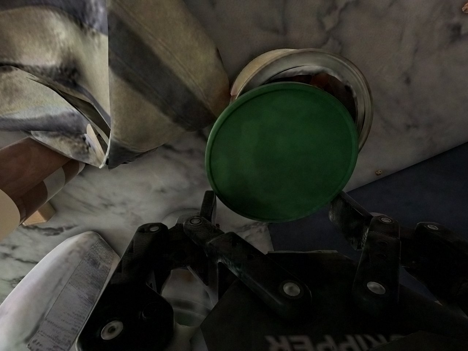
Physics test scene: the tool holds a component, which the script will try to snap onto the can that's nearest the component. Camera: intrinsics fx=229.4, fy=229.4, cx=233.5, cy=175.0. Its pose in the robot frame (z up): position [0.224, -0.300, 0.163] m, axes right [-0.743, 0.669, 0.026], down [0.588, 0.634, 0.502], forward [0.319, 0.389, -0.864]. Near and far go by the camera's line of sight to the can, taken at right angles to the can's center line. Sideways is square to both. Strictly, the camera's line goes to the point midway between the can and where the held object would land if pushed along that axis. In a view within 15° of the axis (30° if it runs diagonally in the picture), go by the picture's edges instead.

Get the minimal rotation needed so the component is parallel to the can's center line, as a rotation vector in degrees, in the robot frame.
[-1, 0, 0]
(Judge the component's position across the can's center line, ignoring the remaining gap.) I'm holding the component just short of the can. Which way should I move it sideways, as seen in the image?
Right.
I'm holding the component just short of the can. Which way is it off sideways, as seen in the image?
Left.
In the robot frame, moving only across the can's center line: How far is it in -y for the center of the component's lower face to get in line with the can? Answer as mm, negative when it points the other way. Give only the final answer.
6.2
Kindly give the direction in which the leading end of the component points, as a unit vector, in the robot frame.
[0.00, 0.01, -1.00]
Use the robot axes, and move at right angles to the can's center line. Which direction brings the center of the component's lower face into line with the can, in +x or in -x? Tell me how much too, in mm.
20.2 mm -x
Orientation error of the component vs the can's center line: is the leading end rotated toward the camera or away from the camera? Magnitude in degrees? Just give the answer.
0.6 degrees away
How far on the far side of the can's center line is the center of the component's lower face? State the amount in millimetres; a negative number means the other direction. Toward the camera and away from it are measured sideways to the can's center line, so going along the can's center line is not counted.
8.9
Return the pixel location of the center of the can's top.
(299, 131)
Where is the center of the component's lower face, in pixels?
(279, 159)
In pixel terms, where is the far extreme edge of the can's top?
(327, 181)
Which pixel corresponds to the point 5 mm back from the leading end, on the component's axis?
(280, 163)
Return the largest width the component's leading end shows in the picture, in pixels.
151
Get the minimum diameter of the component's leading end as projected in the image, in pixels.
131
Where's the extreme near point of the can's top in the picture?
(262, 64)
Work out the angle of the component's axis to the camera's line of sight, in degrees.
28.3
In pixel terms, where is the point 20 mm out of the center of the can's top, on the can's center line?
(310, 143)
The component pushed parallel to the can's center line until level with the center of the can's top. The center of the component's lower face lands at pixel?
(278, 158)
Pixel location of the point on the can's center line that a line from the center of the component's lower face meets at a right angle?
(300, 131)
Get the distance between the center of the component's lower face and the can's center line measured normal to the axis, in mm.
21.1
